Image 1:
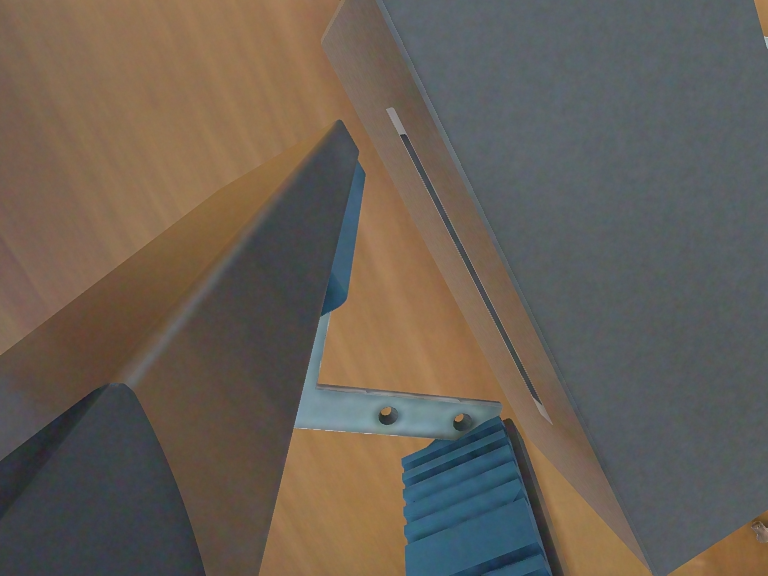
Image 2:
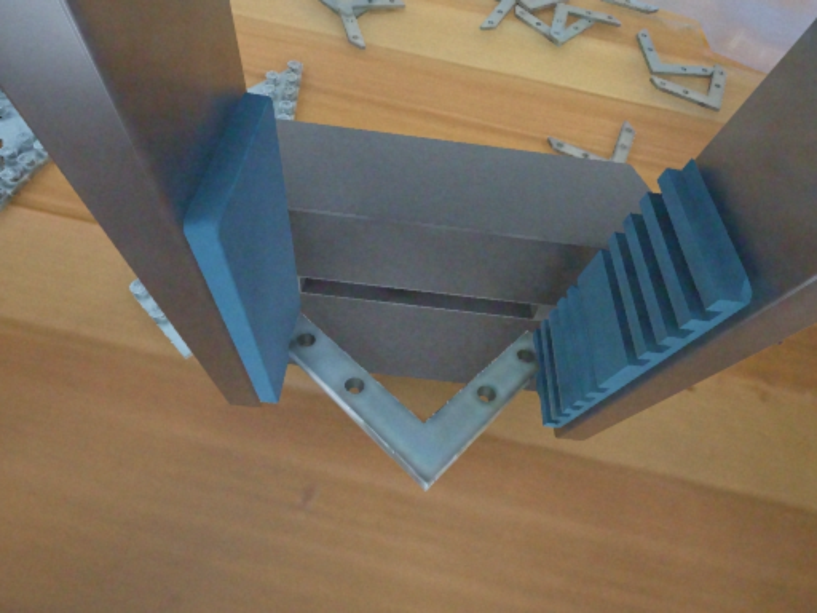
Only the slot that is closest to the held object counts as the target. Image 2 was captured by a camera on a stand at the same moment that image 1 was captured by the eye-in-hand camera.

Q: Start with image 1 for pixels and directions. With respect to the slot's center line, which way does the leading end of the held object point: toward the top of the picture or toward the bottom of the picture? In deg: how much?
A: 4° up
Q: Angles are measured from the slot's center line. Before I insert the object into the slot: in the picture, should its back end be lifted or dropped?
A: Lifted
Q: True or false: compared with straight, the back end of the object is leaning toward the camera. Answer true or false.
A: false
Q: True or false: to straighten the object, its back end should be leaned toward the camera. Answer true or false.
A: true
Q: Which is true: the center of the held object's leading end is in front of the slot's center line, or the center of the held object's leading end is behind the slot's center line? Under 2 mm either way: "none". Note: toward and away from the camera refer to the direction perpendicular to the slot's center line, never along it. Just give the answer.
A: none
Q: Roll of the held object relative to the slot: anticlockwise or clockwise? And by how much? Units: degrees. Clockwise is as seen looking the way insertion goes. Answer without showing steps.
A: 2° clockwise
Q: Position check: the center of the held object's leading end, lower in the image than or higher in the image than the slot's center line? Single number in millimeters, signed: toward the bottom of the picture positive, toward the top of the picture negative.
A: -0.3
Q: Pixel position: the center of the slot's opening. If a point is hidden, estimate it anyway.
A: (476, 279)
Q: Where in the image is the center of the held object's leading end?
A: (434, 302)
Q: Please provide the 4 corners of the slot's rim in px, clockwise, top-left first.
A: (399, 134), (406, 133), (543, 407), (532, 396)
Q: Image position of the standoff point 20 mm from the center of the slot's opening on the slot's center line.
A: (373, 340)
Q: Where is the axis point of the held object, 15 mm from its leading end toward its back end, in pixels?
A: (361, 353)
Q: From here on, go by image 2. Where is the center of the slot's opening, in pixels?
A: (419, 298)
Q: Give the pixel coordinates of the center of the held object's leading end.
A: (416, 323)
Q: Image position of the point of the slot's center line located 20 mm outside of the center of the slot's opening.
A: (415, 367)
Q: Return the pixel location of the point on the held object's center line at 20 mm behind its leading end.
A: (421, 404)
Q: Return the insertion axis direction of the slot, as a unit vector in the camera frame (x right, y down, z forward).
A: [0.05, -0.67, 0.74]
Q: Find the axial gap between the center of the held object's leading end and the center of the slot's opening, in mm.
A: 7.9
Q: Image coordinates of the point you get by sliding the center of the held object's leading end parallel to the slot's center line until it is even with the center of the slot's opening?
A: (418, 299)
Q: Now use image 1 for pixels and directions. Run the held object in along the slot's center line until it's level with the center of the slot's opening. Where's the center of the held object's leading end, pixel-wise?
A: (475, 278)
